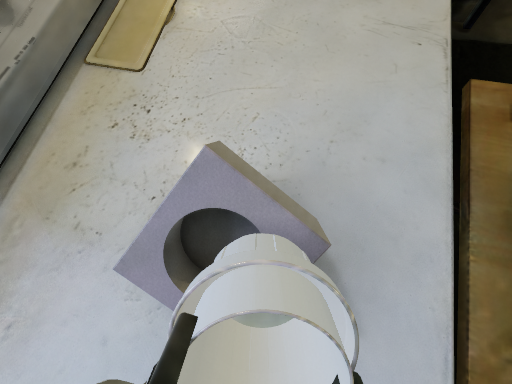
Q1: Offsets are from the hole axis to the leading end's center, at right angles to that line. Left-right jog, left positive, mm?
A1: 30.6 mm
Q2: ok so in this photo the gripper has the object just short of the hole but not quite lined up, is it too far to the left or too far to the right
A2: too far to the right
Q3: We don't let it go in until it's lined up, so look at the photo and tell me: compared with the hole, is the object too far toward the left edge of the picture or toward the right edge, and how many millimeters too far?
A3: Toward the right edge, 30.6 mm
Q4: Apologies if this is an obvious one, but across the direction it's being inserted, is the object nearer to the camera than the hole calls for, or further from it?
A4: nearer
